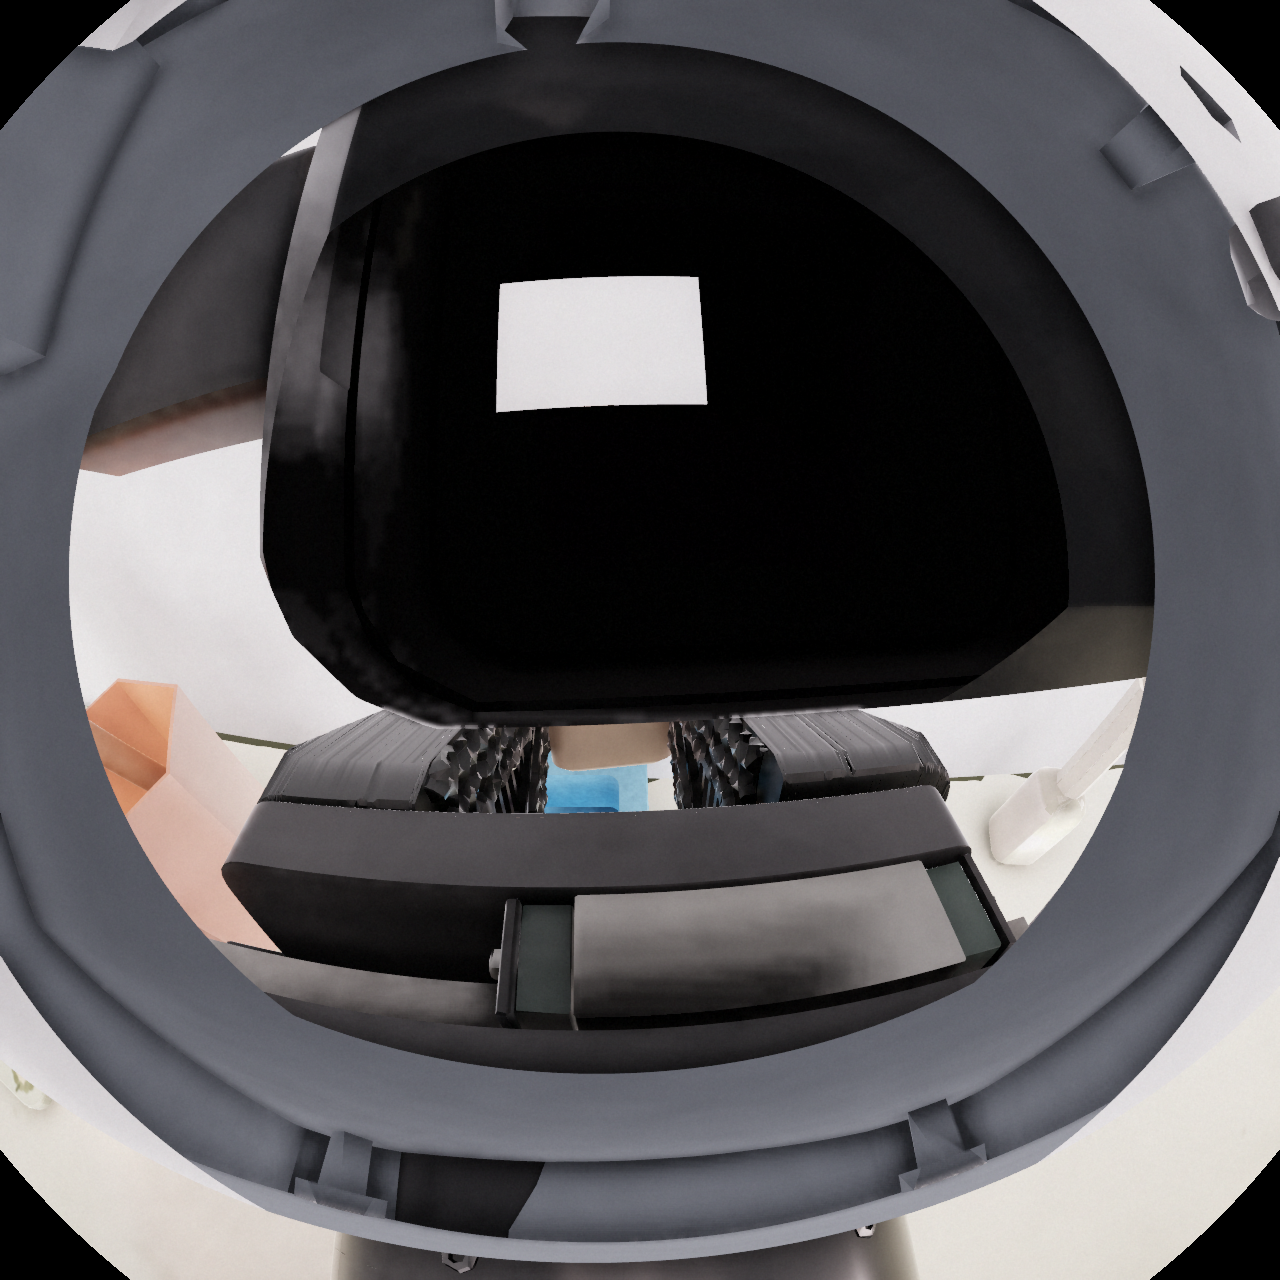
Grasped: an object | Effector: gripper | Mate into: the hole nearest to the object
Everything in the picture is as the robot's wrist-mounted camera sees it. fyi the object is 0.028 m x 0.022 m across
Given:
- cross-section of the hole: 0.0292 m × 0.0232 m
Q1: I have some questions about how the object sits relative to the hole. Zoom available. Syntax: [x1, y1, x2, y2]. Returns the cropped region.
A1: [450, 580, 810, 940]
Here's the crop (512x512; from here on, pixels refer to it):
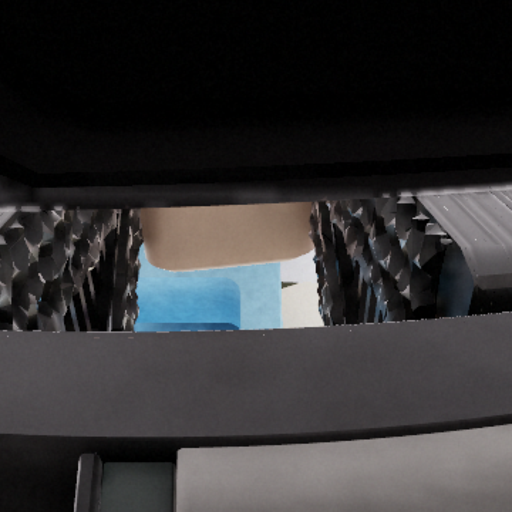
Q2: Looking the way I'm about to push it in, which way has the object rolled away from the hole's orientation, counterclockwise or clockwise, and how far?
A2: Counterclockwise, 6.9°.
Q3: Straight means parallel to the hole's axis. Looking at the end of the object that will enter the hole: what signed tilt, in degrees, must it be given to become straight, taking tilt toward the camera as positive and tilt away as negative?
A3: -11.7°
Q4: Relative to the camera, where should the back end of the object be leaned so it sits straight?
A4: Toward the camera
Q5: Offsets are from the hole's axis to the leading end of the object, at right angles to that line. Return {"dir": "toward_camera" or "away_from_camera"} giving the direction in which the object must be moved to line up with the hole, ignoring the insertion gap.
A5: {"dir": "toward_camera"}
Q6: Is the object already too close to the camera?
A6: No
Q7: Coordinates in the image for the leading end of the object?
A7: (227, 227)
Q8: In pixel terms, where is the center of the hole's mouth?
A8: (167, 326)
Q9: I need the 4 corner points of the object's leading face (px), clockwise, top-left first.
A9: (149, 194), (294, 181), (314, 262), (153, 278)
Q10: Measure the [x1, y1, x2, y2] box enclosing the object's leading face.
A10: [149, 181, 314, 278]
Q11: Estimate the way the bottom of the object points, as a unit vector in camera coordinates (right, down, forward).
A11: [0.01, 0.83, 0.55]
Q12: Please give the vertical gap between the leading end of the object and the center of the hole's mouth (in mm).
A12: 30.7
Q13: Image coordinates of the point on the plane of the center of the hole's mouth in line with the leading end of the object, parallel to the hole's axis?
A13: (234, 313)
